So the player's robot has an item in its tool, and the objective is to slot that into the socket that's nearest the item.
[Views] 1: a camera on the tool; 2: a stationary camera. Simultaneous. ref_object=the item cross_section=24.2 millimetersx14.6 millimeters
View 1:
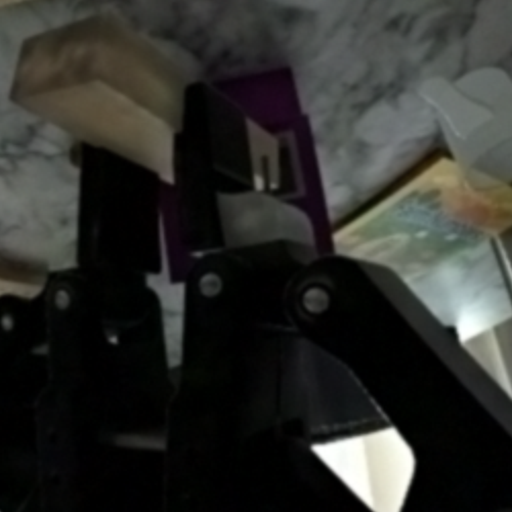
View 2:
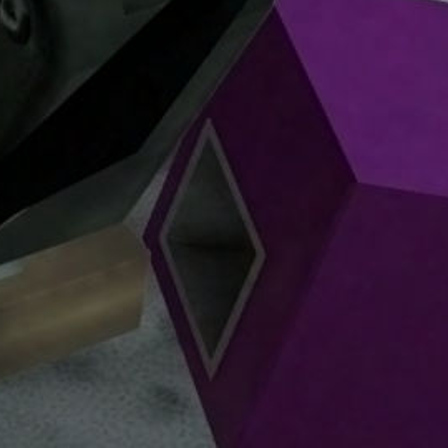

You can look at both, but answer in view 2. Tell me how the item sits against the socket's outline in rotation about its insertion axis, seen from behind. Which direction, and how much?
Clockwise, 5.3 degrees
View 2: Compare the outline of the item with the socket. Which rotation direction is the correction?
Counterclockwise
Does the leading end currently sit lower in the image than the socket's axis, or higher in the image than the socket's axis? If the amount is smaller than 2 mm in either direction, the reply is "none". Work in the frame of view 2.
none
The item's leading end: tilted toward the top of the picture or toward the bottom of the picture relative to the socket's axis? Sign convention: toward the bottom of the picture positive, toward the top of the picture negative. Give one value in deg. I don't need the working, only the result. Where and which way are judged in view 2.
-25.0
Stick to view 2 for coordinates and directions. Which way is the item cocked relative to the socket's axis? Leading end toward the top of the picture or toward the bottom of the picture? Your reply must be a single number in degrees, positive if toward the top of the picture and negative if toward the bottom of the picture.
25.0
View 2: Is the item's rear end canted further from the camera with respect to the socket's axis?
No
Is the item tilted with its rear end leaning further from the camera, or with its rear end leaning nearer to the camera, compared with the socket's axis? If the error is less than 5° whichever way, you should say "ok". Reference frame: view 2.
Nearer
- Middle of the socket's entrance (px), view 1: (248, 172)
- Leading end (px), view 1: (240, 170)
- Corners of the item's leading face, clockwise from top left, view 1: (205, 153), (278, 139), (279, 187), (204, 198)
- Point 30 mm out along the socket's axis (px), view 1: (238, 168)
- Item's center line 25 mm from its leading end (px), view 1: (194, 144)
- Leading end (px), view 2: (101, 234)
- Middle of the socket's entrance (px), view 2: (209, 246)
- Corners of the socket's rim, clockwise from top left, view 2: (208, 134), (257, 254), (210, 361), (165, 238)
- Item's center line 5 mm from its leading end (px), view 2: (70, 245)
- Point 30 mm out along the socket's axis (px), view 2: (7, 215)
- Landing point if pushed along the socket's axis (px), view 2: (210, 250)
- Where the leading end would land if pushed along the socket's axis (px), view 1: (246, 172)
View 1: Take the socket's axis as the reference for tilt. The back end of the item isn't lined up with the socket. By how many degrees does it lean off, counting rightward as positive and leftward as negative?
-21.7°
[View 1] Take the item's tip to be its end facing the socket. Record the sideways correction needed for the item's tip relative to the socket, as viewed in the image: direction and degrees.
Left, 21.7°
